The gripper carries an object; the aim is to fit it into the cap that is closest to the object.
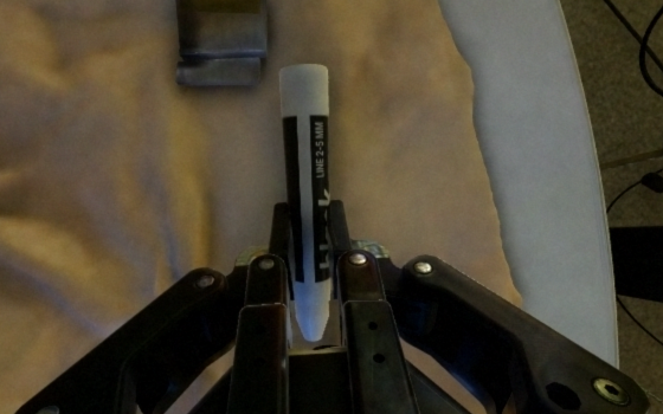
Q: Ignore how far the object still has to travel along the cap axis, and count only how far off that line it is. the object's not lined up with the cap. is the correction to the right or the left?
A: to the right
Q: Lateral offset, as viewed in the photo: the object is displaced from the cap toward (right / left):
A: Left
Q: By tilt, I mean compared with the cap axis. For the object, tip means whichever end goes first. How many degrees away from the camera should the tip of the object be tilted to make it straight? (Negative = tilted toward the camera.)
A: -15°
